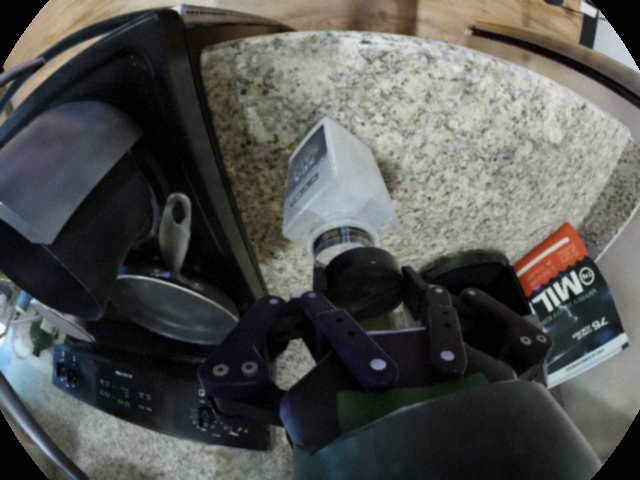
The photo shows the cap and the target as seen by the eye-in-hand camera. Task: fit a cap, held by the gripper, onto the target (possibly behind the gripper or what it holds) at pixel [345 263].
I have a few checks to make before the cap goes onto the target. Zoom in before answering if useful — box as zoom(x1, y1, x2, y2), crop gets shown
zoom(280, 220, 420, 360)
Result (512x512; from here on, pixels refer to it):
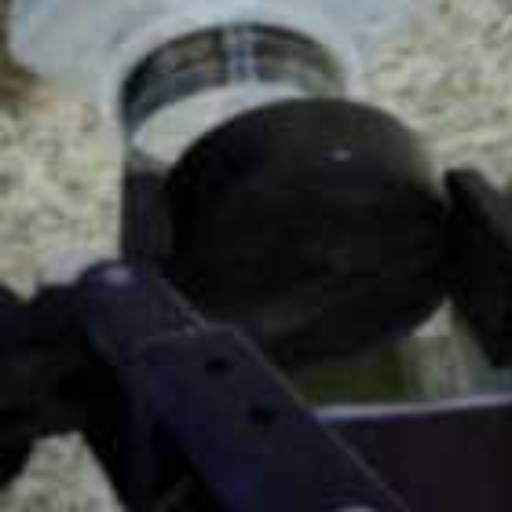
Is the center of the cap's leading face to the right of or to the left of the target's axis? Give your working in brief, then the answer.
Leading end at (299, 209), target at (240, 159)
Gap along the axis ≈ 12.3 mm
Pushed straight on, it lands at (290, 157)
Its miss has a component of 50.1 px to the right
Scale that way ≈ 5.05 px/mm
Offset = 50.1 / 5.05 = 9.9 mm
Final answer: right
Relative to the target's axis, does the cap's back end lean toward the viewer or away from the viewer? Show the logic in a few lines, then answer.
If it were straight, the cap would be seen about 58° from end-on
It's seen about 45° from end-on
Its back end leans 58 - 45 = 13° toward the viewer, so its leading end points away from the viewer
Final answer: toward
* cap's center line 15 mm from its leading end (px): (310, 267)
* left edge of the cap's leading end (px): (158, 231)
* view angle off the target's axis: 54 degrees
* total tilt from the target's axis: 13 degrees
